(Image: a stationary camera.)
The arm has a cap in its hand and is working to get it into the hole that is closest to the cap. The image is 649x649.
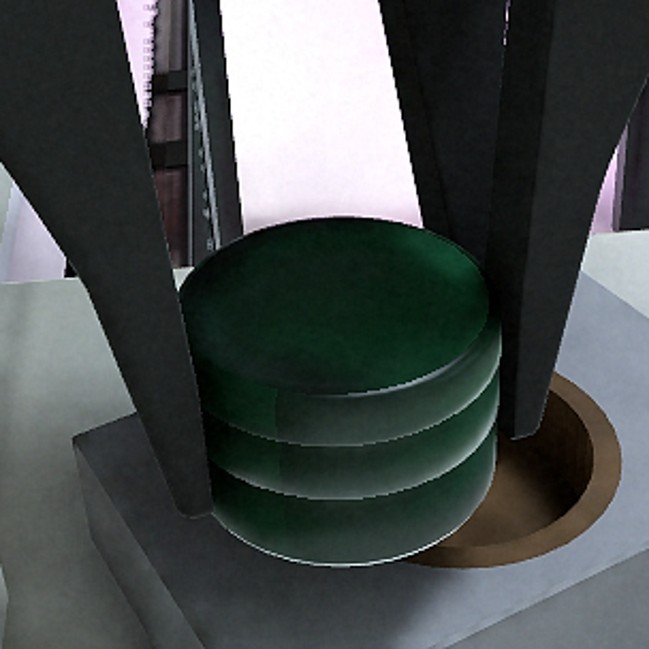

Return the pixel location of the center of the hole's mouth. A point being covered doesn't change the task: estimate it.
(451, 445)
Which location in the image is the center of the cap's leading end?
(341, 457)
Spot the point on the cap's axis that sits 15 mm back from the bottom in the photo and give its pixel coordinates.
(336, 352)
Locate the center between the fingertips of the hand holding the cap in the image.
(347, 456)
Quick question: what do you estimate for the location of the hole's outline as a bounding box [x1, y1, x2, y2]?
[314, 360, 593, 547]
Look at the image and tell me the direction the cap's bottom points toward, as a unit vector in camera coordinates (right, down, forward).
[0.09, 0.85, 0.52]
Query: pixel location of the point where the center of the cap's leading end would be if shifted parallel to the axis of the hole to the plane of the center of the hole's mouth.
(346, 547)
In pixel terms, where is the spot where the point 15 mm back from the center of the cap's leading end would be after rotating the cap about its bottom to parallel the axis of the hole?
(335, 353)
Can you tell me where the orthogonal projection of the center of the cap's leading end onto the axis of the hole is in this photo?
(451, 358)
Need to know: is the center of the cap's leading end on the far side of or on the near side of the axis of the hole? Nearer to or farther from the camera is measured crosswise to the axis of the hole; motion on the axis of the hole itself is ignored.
Near side
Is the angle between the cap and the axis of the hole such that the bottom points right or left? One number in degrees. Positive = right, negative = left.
0
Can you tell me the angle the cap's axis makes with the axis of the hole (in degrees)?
1
